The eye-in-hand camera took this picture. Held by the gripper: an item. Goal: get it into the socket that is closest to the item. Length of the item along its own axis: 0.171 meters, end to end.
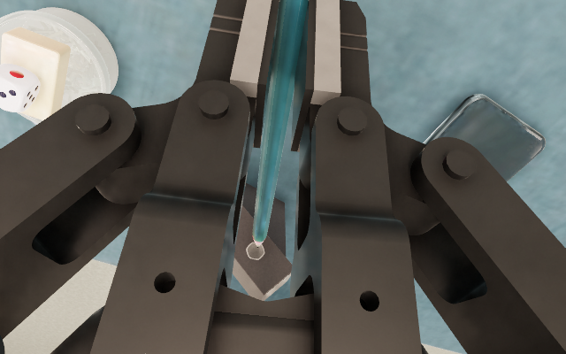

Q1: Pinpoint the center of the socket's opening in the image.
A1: (255, 250)
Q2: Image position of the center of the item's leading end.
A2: (257, 247)
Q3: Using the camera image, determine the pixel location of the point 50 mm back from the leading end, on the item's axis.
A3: (264, 204)
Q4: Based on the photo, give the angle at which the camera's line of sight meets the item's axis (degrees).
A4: 22°
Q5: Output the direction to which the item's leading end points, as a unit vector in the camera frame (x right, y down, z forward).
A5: [-0.11, 0.53, 0.84]
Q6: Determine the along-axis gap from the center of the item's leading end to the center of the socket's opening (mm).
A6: 5.8 mm
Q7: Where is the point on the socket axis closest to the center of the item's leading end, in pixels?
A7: (256, 247)
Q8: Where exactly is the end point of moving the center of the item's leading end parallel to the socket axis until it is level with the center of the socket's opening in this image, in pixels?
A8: (256, 250)
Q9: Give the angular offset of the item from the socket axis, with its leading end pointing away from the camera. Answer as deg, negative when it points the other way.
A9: -1
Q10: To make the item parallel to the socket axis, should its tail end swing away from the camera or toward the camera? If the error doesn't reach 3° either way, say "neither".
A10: neither
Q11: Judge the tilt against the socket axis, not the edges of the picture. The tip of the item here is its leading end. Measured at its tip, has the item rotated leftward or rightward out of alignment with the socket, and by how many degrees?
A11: Rightward, 4°
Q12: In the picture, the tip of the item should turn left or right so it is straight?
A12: left
